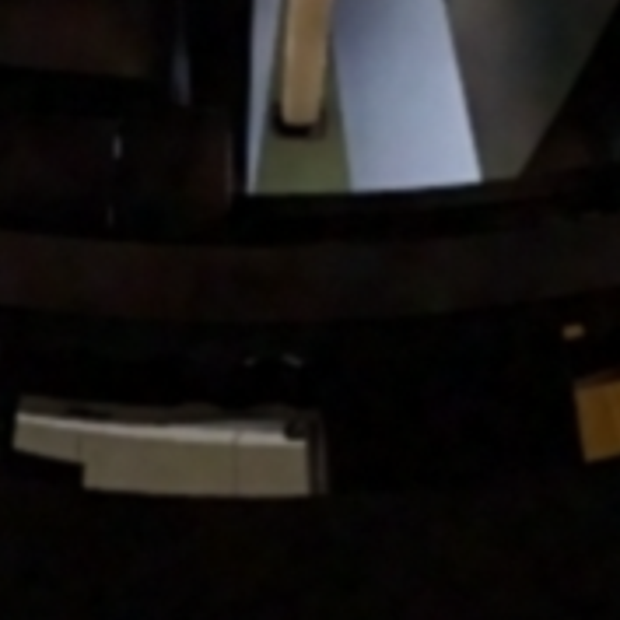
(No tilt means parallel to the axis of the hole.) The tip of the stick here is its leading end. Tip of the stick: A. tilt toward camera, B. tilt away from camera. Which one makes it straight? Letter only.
A

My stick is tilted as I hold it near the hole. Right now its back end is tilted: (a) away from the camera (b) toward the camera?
b

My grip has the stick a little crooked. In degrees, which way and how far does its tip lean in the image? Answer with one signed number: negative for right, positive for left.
-4°

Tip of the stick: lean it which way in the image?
Left
